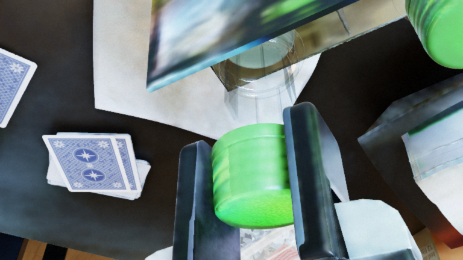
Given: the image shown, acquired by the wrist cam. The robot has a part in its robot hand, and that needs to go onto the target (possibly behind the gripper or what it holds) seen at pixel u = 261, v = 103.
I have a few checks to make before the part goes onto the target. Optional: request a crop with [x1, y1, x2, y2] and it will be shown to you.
[120, 50, 330, 260]
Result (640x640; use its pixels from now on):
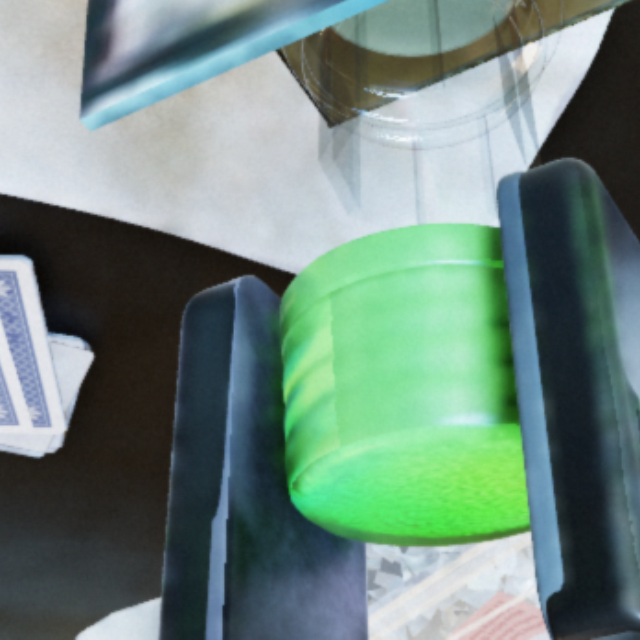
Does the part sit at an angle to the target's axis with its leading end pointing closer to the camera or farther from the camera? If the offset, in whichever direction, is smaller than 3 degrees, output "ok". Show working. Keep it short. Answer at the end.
Leading end at [429, 303]
10 mm back along its center line: [440, 409]
If it were straight, that would be at [436, 399]
The difference has a component of 11.4 px farther from the camera
At about 7.0 px/mm, that's 11.4 / 7.0 = 1.6 mm
Its back end leans asin(1.6 / 10) = 9° that way, so its leading end points closer to the camera
So: Closer
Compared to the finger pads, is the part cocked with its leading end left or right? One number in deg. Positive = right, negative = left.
0
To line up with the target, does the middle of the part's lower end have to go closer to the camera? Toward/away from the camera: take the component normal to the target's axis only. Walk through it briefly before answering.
Leading end at [429, 303], target at [430, 164]
Gap along the axis ≈ 15.2 mm
Pushed straight on, it lands at [421, 176]
Its miss has a component of 12.3 px farther from the camera
Scale that way ≈ 7.55 px/mm
Offset = 12.3 / 7.55 = 1.6 mm
So: Yes
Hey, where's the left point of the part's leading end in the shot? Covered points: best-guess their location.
[280, 316]
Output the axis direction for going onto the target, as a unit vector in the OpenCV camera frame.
[0.00, -0.75, 0.66]
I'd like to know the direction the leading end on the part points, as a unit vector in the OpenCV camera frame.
[-0.05, -0.84, 0.54]
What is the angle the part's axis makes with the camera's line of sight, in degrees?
61
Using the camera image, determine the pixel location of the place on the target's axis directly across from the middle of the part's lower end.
[439, 290]
